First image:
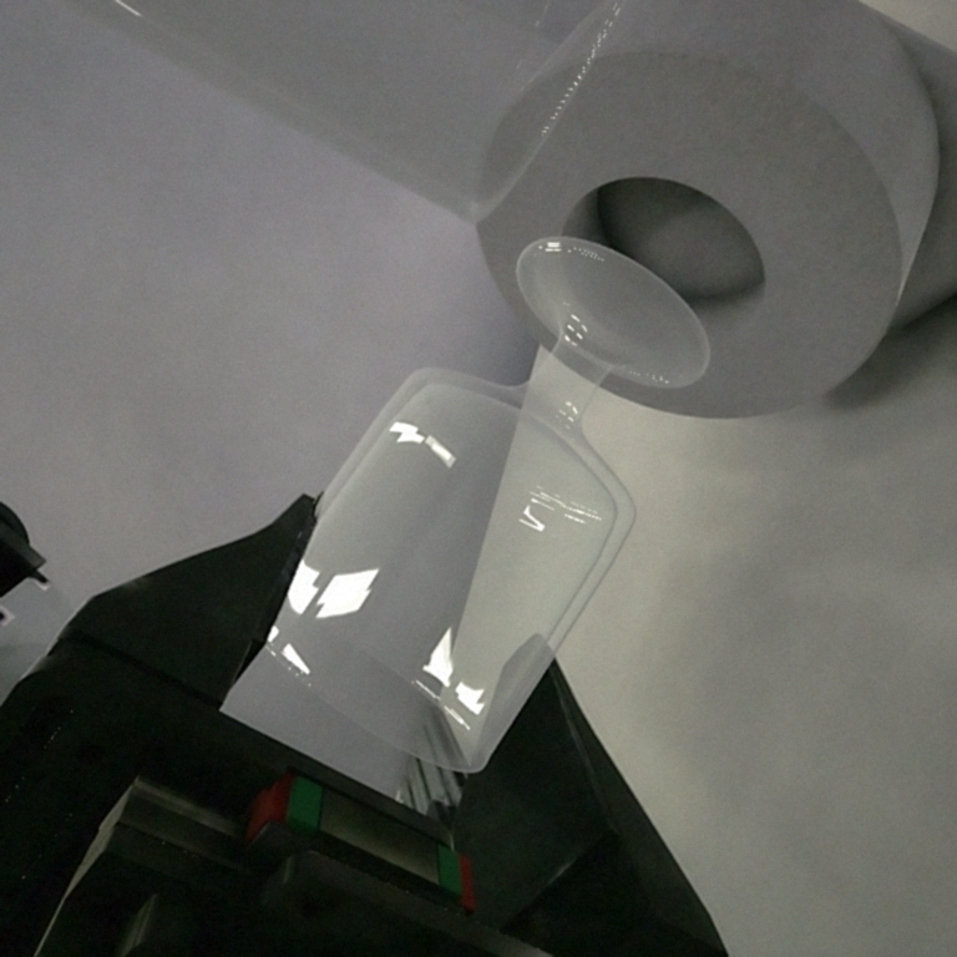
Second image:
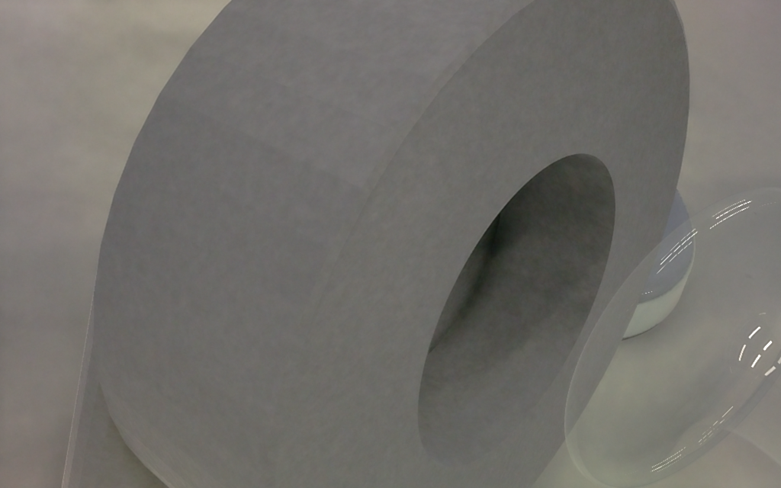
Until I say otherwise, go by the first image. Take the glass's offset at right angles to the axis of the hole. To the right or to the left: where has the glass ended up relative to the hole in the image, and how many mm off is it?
To the left, 5 mm
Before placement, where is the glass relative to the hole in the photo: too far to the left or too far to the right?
It's too far to the left.
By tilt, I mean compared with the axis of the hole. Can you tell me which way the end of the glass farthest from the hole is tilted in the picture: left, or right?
Left
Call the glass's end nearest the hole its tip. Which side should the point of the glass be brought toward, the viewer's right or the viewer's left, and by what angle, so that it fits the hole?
The viewer's left, 2°
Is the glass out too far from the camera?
No
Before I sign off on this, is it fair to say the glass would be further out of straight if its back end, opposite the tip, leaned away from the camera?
Yes
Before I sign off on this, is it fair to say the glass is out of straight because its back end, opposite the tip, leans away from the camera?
Yes
